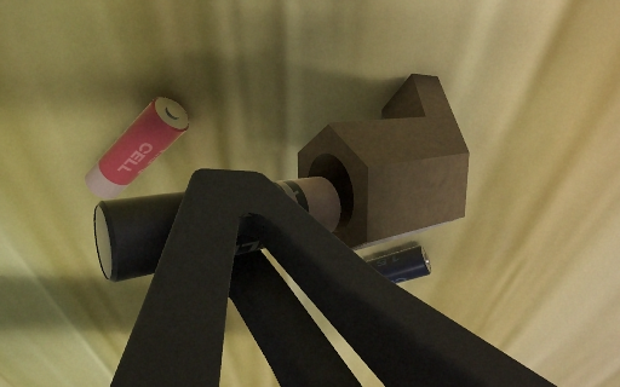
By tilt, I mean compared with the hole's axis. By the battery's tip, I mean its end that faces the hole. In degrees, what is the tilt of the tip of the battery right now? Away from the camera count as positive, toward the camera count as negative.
+6°

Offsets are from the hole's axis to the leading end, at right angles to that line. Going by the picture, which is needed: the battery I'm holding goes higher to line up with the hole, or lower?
higher

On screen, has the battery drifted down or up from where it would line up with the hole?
Down
